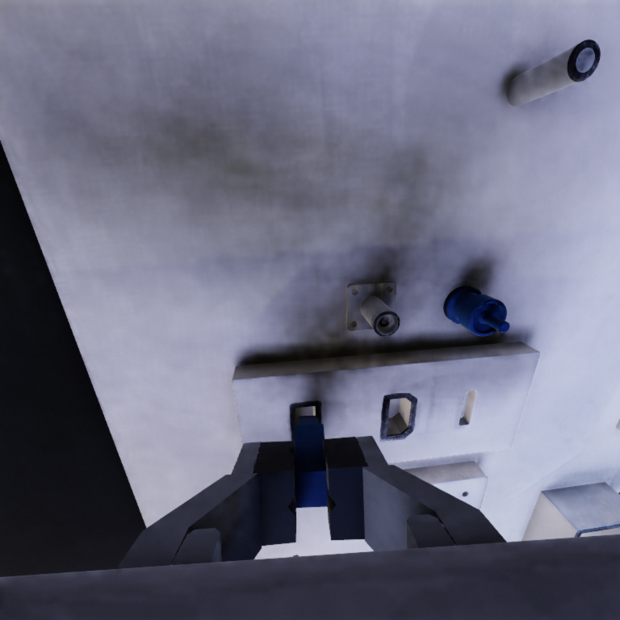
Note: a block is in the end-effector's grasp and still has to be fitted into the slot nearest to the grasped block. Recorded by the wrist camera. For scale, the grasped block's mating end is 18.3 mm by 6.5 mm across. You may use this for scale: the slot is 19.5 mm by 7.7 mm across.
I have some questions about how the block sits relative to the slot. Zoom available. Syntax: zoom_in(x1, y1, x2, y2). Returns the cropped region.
zoom_in(240, 390, 420, 570)
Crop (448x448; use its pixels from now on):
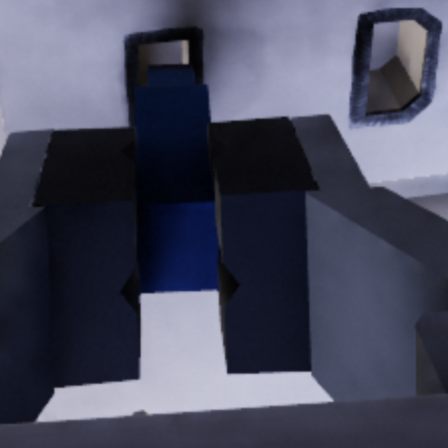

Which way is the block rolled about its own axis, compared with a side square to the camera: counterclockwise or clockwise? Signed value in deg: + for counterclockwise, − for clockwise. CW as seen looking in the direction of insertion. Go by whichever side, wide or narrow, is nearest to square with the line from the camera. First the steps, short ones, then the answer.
Across its leading end, its midline runs from (149, 127) to (194, 126)
Square to the camera, that would run from (149, 128) to (194, 125)
So it's rolled about 1° clockwise
Answer: -1

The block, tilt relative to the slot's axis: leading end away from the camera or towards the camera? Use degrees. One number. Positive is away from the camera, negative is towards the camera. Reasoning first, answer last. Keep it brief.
Leading end at (171, 126)
20 mm back along its center line: (175, 211)
If it were straight, that would be at (190, 261)
The difference has a component of 41.5 px towards the camera
At about 5.96 px/mm, that's 41.5 / 5.96 = 7.0 mm
Its rear end leans asin(7.0 / 20) = 20° that way, so its leading end points away from the camera
Answer: 20

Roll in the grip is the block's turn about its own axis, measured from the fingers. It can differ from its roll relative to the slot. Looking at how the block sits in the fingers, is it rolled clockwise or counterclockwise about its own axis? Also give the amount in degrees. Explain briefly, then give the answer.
Across its leading end, its midline runs from (149, 127) to (194, 126)
Square in the fingers, that would run from (149, 128) to (194, 125)
So it's rolled about 1° clockwise
Answer: clockwise, 1°
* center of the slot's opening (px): (165, 92)
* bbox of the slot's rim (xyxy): [137, 39, 191, 143]
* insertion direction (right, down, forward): [-0.11, -0.36, 0.93]
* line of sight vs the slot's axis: 44°
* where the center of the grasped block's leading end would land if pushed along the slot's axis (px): (167, 91)
